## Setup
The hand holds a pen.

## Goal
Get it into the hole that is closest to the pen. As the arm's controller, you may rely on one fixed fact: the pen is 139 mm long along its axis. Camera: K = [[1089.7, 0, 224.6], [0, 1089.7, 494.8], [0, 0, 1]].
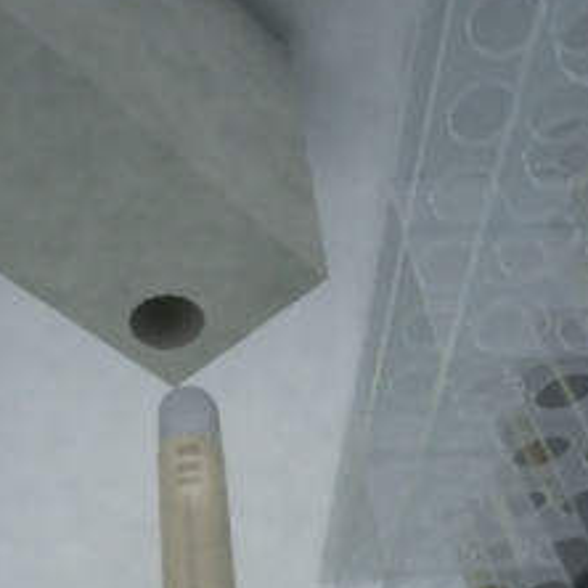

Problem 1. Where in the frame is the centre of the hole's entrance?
[167, 323]

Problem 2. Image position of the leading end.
[187, 400]

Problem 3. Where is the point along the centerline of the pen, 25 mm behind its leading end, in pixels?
[195, 530]

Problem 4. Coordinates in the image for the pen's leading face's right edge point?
[215, 399]

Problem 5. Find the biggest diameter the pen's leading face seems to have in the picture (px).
57 px

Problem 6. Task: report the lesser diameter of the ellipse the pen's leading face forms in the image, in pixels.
38 px

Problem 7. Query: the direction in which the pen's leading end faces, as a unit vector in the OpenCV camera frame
[-0.07, -0.79, 0.60]

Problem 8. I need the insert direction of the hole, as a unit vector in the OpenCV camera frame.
[-0.06, -0.79, 0.61]

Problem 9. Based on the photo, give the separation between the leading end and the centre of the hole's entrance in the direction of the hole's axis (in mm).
9.0 mm

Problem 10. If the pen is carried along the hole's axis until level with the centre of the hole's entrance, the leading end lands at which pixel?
[184, 359]

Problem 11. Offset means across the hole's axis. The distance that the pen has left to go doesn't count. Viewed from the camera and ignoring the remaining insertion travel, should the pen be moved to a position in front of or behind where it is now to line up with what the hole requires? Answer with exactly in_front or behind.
in_front

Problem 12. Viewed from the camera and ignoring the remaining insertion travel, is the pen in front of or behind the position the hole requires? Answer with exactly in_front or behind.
behind

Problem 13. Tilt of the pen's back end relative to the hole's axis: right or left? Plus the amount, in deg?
Right, 0.6°

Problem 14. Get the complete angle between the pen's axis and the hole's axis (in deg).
0.6°
